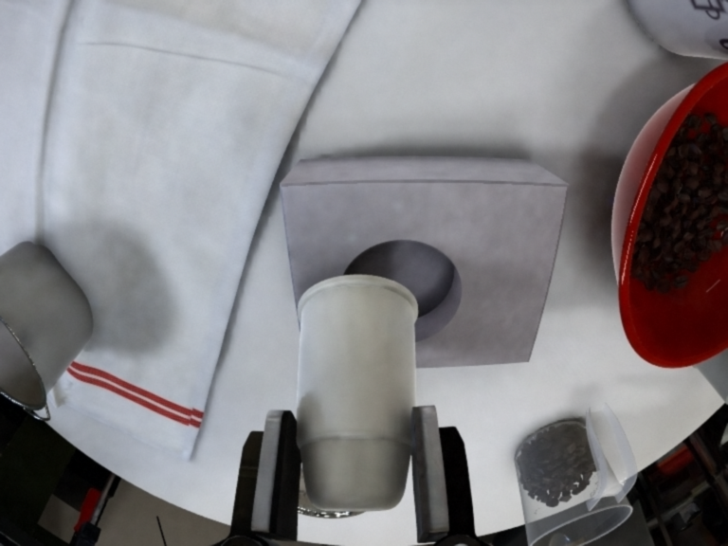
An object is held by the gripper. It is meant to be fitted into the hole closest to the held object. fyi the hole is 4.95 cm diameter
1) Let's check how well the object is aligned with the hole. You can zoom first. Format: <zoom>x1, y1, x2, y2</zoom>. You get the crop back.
<zoom>190, 120, 590, 520</zoom>
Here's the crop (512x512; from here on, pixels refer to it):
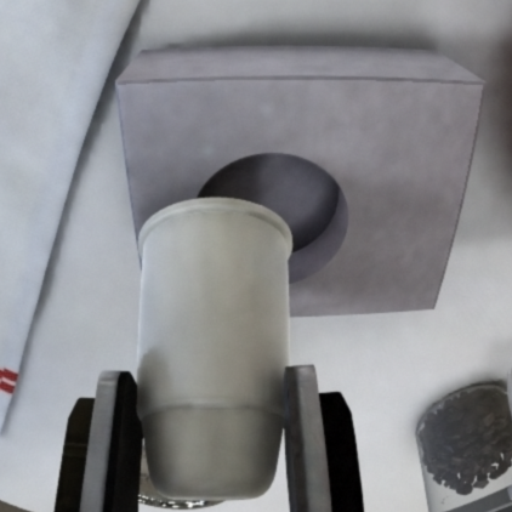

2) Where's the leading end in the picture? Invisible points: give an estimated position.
[215, 244]

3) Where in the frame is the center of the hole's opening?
[270, 225]

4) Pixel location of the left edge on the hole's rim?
[190, 227]

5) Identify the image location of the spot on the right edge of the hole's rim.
[348, 223]

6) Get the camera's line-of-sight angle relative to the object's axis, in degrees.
56.9°

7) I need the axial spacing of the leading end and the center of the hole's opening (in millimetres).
9.0 mm

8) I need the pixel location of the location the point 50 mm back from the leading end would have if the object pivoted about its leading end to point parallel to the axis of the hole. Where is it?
[206, 376]

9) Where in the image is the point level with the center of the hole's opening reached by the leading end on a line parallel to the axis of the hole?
[216, 227]

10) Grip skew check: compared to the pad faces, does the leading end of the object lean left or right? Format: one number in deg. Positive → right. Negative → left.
-0.1

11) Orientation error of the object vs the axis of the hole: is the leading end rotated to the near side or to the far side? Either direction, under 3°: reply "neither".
near side

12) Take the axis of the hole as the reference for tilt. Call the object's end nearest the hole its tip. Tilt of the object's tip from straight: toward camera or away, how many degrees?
Toward, 21.9°

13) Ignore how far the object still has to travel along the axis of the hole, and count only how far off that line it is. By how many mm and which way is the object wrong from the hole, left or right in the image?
16.8 mm left

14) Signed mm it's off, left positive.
16.8 mm

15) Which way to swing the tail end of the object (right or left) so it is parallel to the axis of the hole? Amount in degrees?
left, 1.2°

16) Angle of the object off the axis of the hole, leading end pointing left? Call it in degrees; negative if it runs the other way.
1.2
